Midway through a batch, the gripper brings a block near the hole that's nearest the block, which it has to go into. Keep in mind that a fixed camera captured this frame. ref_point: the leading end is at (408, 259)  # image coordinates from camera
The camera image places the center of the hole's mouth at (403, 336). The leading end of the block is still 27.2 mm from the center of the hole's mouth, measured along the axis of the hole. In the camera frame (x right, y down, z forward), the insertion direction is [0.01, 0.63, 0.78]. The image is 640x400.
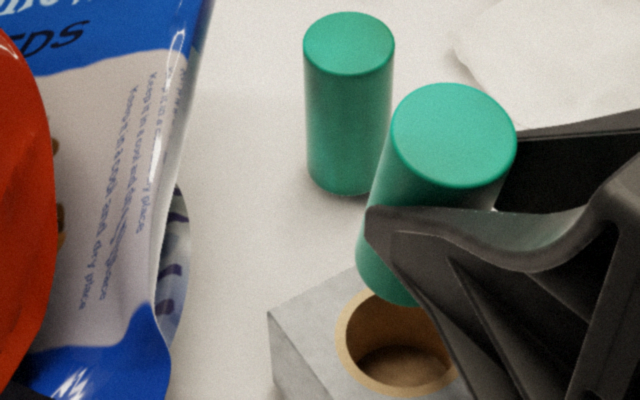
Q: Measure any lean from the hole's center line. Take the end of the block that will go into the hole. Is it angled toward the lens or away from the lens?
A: Away from the lens
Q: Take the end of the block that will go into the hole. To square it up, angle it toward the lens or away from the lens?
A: Toward the lens
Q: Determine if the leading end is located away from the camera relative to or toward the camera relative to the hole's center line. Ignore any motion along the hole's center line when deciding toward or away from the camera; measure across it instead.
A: Away
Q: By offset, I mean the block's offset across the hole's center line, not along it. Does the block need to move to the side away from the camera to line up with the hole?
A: No
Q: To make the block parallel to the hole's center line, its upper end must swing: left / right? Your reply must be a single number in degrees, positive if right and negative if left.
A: -8
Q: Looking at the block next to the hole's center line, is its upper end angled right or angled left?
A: Right
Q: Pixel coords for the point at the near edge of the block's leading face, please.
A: (403, 308)
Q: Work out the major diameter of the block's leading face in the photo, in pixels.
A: 110
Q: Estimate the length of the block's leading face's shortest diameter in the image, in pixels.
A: 94
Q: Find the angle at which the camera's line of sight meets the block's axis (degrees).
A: 31
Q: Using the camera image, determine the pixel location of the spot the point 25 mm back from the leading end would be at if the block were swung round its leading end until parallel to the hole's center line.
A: (412, 200)
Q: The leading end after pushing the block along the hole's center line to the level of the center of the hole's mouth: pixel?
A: (404, 315)
